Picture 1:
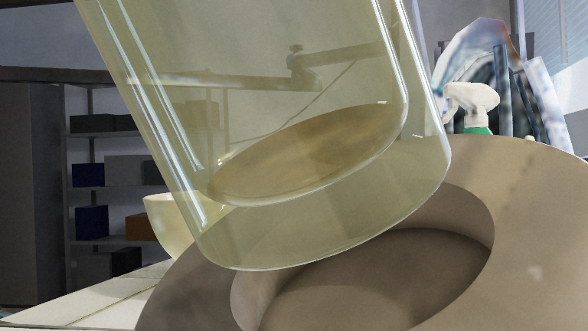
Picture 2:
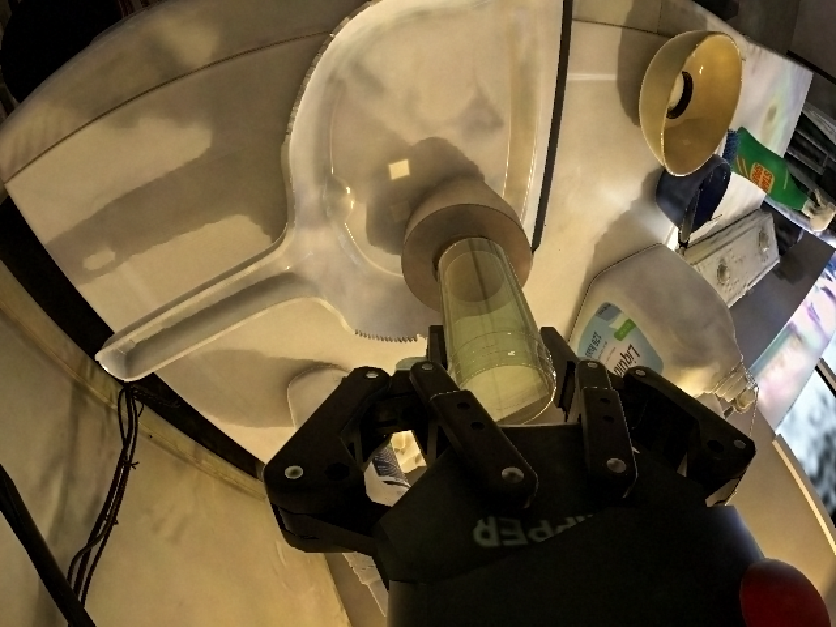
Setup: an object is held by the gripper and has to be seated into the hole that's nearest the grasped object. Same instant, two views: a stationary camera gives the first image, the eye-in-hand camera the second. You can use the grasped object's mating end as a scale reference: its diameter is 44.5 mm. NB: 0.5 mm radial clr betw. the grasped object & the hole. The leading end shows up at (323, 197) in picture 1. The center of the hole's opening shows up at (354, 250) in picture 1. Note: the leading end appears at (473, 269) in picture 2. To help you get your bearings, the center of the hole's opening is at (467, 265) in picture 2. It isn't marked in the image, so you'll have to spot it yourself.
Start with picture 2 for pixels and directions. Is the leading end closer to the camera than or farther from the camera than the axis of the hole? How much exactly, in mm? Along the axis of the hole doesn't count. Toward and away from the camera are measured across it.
closer, 2 mm
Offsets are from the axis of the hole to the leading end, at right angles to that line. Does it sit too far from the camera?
No.
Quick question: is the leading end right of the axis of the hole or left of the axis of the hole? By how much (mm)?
right, 4 mm
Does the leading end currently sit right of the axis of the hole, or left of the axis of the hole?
right
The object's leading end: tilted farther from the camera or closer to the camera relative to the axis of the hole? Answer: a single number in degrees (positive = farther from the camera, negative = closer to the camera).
+1
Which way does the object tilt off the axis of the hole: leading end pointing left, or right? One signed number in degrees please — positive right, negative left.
-4
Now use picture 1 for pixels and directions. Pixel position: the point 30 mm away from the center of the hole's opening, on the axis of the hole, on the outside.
(291, 89)
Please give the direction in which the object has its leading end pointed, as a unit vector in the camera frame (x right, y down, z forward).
[0.37, 0.88, 0.31]
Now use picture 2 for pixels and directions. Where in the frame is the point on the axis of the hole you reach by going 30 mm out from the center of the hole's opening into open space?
(469, 293)
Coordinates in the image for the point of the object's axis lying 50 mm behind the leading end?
(486, 320)
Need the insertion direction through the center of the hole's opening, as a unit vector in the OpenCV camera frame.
[0.06, -0.62, 0.78]
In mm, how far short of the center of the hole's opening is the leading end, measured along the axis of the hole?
9 mm
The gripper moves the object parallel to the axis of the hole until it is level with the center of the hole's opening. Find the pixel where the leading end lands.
(472, 261)
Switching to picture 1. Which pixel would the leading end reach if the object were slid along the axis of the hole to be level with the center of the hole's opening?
(341, 242)
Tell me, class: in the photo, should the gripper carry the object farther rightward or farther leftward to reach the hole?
It should carry it farther rightward.
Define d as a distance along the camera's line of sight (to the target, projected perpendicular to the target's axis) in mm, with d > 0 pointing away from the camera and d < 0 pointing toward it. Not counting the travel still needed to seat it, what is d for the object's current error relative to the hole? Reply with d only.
4
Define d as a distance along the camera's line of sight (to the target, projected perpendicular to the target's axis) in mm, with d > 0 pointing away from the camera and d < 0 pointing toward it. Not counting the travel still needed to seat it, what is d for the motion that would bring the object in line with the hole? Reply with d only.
-4
